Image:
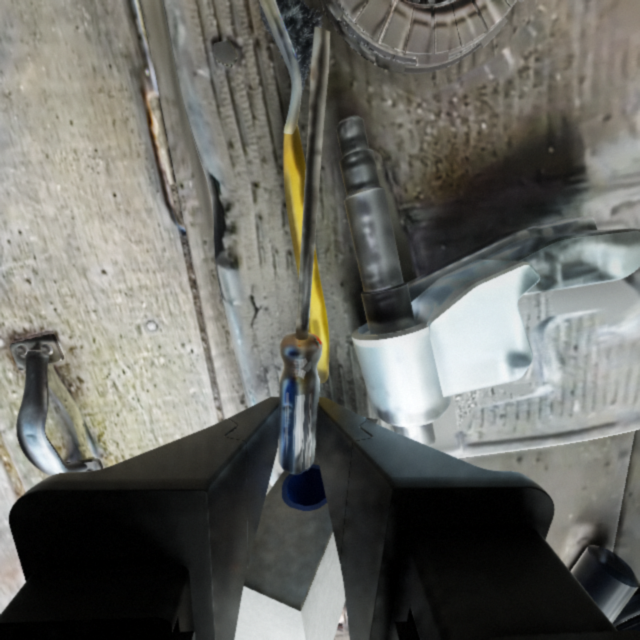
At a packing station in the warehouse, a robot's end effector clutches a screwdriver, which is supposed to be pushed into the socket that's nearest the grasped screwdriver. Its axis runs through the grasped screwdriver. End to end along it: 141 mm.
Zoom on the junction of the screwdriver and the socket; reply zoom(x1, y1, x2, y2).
zoom(190, 330, 410, 550)
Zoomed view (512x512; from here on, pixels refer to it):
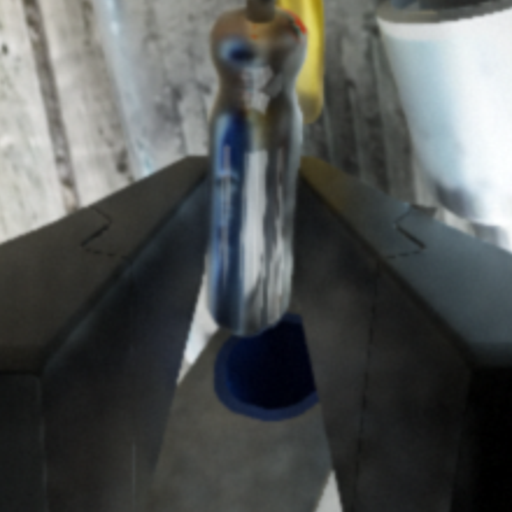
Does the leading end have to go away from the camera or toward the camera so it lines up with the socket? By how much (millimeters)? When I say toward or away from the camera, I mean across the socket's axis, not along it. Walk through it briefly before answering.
Leading end at (245, 313), socket at (278, 362)
Gap along the axis ≈ 12.5 mm
Pushed straight in, it lands at (255, 372)
Its miss has a component of 4.7 px toward the camera
Scale that way ≈ 4.26 px/mm
Offset = 4.7 / 4.26 = 1.1 mm
Answer: 1.1 mm away
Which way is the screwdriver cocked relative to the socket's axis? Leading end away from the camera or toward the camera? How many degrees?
8° away
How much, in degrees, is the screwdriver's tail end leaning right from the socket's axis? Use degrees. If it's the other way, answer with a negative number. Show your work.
Leading end at (245, 313)
50 mm back along its center line: (259, 57)
If it were straight, that would be at (203, 45)
The difference has a component of 52.7 px right
At about 6.54 px/mm, that's 52.7 / 6.54 = 8.1 mm
Its tail end leans asin(8.1 / 50) = 9° that way, so its leading end points left
Answer: 9
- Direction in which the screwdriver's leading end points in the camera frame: [-0.07, 0.94, 0.35]
